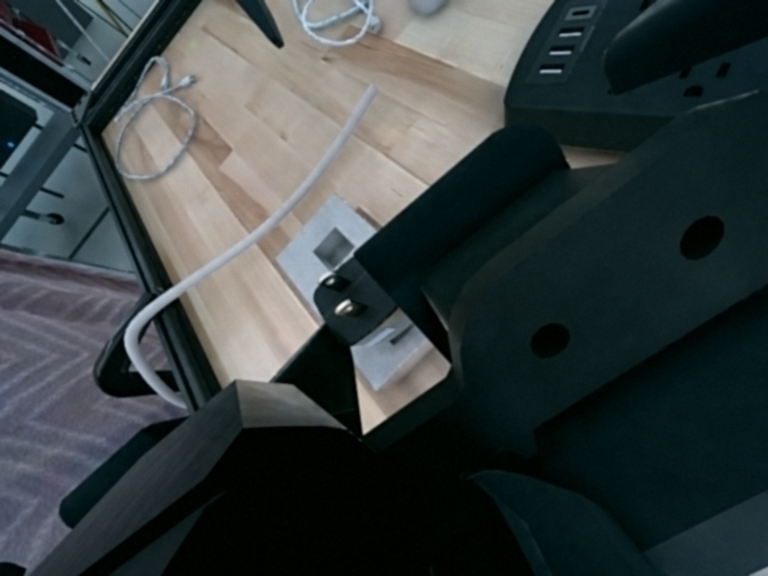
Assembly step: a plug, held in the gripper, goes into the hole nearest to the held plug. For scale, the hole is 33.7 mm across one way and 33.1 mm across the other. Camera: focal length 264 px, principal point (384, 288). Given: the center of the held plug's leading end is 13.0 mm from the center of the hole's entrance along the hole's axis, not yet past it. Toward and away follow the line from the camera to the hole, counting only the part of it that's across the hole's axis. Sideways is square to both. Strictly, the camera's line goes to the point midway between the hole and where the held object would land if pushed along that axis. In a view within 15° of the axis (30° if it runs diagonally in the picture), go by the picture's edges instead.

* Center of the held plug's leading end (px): (384, 308)
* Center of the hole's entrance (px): (390, 310)
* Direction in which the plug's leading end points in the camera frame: [0.33, 0.18, 0.93]
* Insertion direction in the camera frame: [0.36, 0.23, 0.91]
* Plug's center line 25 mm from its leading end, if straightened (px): (364, 299)
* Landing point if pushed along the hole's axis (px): (393, 312)
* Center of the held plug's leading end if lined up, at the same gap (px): (381, 306)
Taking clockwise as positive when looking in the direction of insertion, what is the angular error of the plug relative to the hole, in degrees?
8°
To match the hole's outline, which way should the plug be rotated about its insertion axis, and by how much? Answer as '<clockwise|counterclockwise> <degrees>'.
counterclockwise 8
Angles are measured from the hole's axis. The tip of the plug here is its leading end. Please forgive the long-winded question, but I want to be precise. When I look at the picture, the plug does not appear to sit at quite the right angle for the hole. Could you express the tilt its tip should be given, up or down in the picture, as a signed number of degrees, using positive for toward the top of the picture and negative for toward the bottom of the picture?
-2°
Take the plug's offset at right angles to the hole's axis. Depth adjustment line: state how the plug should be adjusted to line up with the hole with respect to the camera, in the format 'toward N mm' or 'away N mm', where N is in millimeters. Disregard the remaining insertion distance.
away 2.2 mm
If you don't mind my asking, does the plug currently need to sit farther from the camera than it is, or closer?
farther
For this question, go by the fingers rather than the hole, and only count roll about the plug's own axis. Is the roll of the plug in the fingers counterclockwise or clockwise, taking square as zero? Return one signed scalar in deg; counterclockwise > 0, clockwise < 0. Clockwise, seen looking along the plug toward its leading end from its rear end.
0
